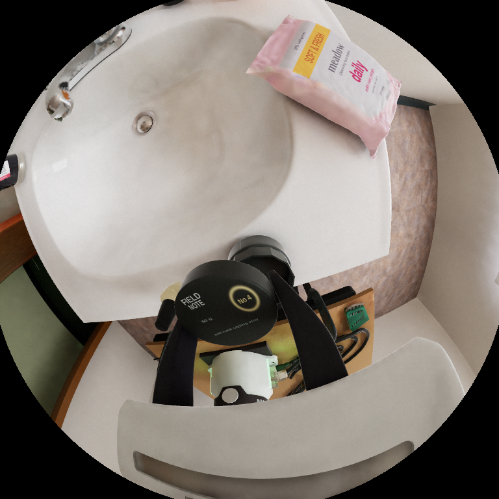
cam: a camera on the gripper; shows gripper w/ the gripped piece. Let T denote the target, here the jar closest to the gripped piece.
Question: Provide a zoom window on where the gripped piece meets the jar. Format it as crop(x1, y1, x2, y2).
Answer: crop(120, 160, 350, 390)
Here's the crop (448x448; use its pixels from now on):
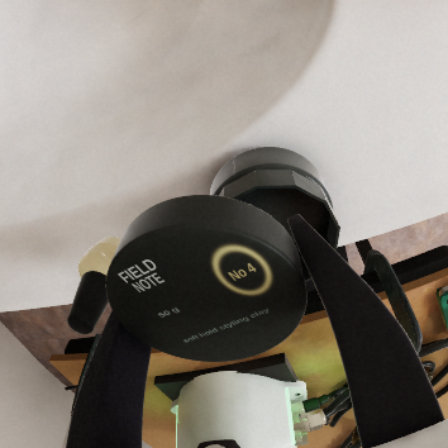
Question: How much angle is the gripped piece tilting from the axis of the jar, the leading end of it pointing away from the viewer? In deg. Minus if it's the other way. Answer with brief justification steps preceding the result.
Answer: If it were straight, the gripped piece would be seen about 43° from end-on
It's seen about 43° from end-on
Its tail end leans 43 - 43 = 0°
Answer: 0
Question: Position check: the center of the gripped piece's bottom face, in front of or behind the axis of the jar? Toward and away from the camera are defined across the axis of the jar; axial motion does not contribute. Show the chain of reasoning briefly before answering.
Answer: Leading end at (208, 272), jar at (273, 244)
Gap along the axis ≈ 29.9 mm
Pushed straight on, it lands at (212, 229)
Its miss has a component of 16.1 px toward the viewer
Scale that way ≈ 1.68 px/mm
Offset = 16.1 / 1.68 = 9.6 mm
Answer: in front
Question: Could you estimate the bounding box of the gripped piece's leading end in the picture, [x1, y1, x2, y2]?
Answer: [119, 193, 300, 328]
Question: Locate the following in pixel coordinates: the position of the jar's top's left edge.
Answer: (205, 245)
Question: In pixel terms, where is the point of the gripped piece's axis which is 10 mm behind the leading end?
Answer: (206, 290)
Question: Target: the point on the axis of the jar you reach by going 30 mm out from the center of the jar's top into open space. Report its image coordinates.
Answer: (278, 288)
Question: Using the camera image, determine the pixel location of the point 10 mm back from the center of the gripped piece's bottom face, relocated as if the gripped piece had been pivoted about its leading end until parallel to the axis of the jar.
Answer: (206, 290)
